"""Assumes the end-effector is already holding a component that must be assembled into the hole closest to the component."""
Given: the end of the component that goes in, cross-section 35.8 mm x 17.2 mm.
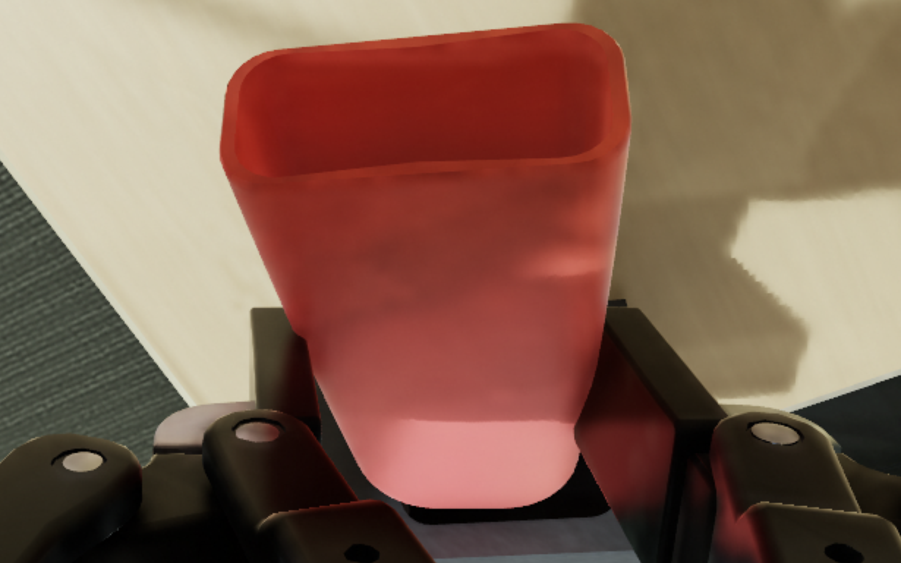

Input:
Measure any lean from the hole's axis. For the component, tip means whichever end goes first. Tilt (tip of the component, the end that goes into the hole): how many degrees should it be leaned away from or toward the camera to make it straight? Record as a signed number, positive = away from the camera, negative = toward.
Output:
-4°
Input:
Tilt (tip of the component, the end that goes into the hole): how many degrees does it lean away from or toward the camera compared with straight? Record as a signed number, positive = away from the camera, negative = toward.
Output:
4°
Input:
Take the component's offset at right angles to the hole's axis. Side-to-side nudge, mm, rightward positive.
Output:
6 mm
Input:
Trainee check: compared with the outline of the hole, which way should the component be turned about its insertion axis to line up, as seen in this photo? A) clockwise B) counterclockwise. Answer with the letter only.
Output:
B
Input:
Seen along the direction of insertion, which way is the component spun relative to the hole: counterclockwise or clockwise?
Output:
It's spun clockwise.
